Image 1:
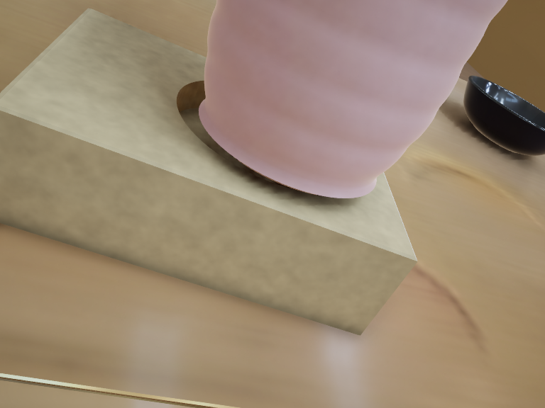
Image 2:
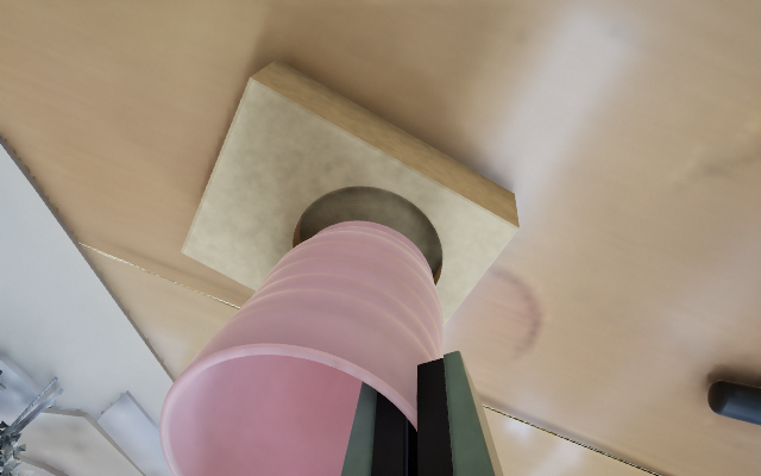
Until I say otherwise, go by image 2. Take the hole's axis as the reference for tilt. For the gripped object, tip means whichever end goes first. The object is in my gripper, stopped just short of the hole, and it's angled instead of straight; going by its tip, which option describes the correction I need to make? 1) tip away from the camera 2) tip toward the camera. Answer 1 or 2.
2
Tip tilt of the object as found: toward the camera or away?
As found, the tip is tilted 2° away from the camera.
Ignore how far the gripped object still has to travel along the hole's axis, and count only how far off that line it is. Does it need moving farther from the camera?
No.
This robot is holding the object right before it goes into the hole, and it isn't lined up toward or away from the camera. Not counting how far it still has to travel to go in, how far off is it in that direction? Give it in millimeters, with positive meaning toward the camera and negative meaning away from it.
-11.4 mm
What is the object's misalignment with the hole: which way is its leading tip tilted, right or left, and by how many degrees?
Right, 2 degrees
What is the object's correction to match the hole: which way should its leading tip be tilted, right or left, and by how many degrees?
Left, 2 degrees
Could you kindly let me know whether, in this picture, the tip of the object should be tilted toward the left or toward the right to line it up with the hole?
The tip should be tilted toward the left.
